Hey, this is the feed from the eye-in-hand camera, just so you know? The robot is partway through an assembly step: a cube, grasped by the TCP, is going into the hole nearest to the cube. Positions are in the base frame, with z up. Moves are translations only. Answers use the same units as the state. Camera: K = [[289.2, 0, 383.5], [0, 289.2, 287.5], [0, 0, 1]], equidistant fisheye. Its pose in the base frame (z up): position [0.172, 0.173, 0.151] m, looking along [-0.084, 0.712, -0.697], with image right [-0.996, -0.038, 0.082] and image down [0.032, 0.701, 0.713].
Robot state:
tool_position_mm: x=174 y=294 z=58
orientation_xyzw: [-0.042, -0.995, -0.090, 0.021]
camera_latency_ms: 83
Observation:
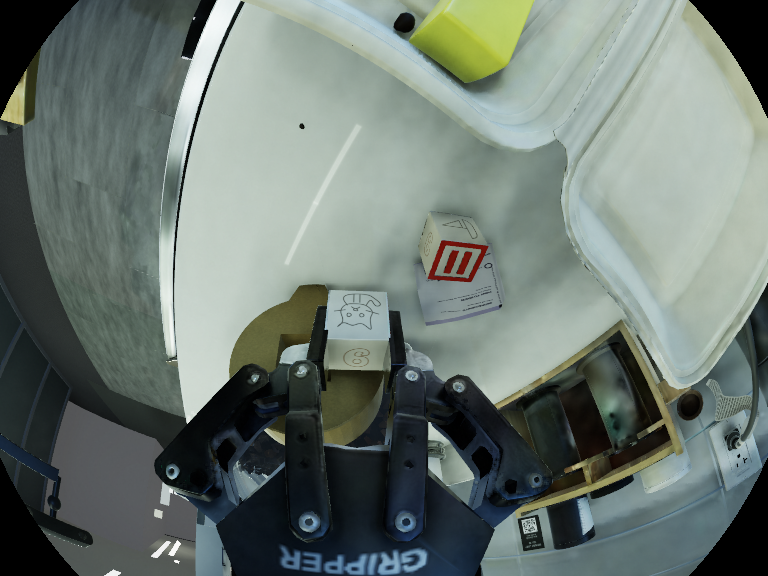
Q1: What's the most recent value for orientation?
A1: [-0.042, -0.995, -0.090, 0.021]

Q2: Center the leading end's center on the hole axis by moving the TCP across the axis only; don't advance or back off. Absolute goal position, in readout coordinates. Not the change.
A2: x=206 y=294 z=56
